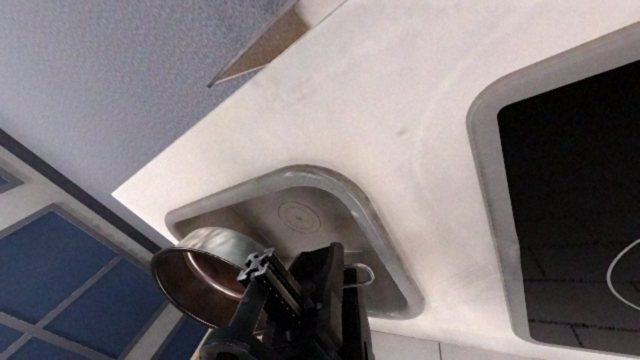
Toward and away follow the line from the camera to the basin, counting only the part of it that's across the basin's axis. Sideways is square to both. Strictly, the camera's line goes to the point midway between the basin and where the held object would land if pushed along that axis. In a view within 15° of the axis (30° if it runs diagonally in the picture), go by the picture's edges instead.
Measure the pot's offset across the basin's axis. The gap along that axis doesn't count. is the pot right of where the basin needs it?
no

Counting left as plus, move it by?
-31 mm

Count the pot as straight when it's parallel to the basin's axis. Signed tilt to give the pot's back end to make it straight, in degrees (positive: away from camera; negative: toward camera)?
+11°

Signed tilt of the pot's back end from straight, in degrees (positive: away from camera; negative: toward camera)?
-11°

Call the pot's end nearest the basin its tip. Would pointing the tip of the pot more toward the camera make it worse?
No

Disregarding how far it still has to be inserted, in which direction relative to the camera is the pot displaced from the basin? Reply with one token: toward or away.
toward
